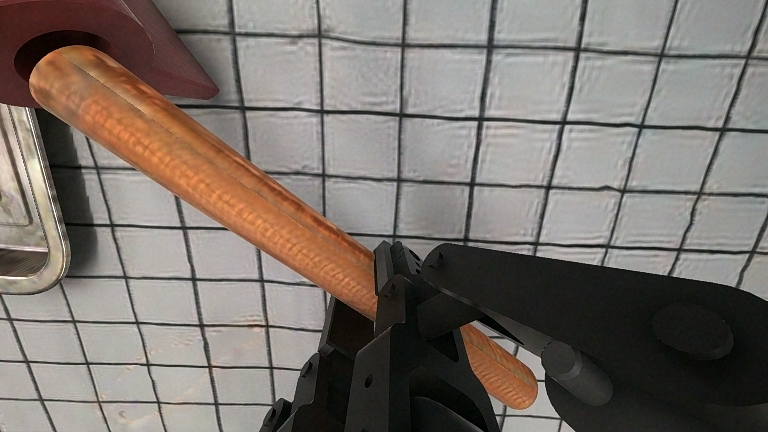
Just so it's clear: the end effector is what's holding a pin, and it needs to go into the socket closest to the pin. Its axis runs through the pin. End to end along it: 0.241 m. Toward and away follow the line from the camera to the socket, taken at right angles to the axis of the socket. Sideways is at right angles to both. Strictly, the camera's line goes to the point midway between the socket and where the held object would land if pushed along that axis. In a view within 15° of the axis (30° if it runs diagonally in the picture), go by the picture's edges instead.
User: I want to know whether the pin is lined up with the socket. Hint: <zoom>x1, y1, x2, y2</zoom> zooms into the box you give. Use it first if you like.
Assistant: <zoom>0, 0, 380, 380</zoom>
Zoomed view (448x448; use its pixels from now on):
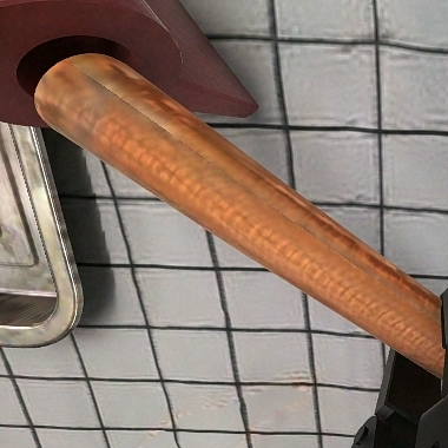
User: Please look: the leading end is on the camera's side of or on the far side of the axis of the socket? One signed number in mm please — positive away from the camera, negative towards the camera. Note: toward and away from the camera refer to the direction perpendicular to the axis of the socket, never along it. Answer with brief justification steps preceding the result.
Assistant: Leading end at [84, 91], socket at [84, 74]
Gap along the axis ≈ 6.0 mm
Pushed straight in, it lands at [65, 70]
Its miss has a component of 9.4 px towards the camera
Scale that way ≈ 3.08 px/mm
Offset = 9.4 / 3.08 = 3.1 mm
Answer: -3.1
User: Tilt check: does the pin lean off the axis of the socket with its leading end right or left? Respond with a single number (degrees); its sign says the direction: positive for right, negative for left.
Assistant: -17
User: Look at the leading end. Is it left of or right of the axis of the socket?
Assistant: Left
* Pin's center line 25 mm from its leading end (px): [178, 157]
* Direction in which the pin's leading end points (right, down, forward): [-0.74, -0.60, -0.31]
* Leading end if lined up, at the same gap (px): [101, 94]
